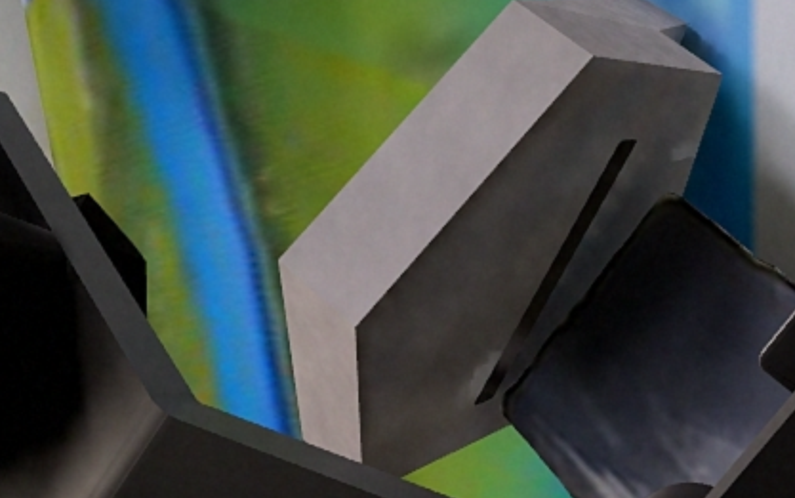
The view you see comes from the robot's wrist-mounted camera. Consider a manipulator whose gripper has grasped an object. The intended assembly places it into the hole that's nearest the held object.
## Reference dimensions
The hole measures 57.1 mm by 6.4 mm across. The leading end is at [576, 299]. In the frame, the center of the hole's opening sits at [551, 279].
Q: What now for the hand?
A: Tilt the object's tail end 3° up in the image and 3° closer to the camera, pivoting on its leading end. Turn it 9° counterclockwise, as seen from its tail end. Shift the object 4.1 mm closer to the camera. Then slide it straight in.
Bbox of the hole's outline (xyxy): [472, 139, 638, 407]
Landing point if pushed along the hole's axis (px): [557, 284]
